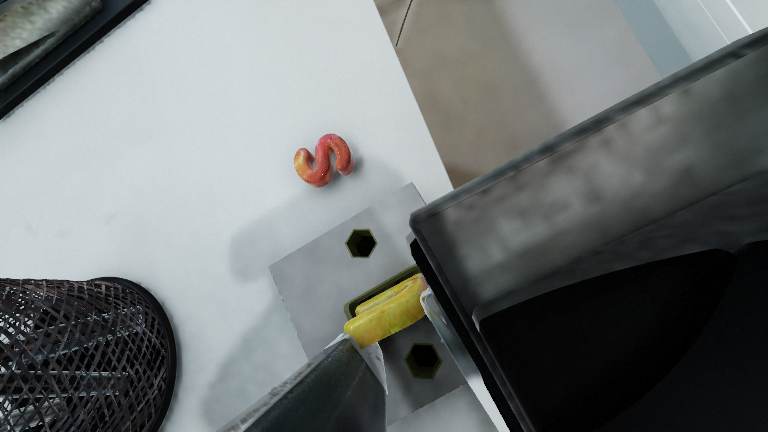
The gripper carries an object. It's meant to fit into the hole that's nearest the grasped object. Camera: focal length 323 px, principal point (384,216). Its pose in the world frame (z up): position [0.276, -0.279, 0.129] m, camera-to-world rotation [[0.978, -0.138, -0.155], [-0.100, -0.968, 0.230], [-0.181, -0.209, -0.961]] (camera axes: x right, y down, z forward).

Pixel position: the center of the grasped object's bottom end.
(394,298)
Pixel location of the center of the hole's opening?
(390,298)
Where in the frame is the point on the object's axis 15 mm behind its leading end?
(388,312)
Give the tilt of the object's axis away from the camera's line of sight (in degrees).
16
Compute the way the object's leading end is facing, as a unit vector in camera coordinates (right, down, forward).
[0.13, -0.01, 0.99]
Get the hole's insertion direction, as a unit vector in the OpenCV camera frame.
[0.18, 0.21, 0.96]
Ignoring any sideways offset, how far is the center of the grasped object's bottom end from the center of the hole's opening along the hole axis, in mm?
Can't tell exactly when looking along the axis: probably 0 to 6 mm. A side view would settle it.
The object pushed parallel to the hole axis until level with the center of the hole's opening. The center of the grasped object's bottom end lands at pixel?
(395,297)
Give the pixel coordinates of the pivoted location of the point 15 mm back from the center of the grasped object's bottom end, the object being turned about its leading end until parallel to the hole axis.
(386,300)
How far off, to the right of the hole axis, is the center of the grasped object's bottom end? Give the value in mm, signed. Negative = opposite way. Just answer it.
1.6
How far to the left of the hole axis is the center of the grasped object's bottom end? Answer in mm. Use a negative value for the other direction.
-1.6
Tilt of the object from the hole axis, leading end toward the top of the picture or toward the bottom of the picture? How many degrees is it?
13° up
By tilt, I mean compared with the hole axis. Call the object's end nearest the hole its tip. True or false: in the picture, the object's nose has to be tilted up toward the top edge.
False
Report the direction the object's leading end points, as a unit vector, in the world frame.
[-0.02, 0.22, -0.98]
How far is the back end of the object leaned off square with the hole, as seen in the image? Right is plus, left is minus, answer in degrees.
2°
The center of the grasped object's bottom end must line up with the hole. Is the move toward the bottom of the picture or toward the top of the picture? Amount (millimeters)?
0.3 mm down
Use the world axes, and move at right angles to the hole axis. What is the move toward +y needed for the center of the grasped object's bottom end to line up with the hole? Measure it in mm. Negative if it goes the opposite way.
-0.1
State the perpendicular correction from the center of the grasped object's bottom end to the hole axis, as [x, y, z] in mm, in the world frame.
[-1.6, -0.1, 0.0]
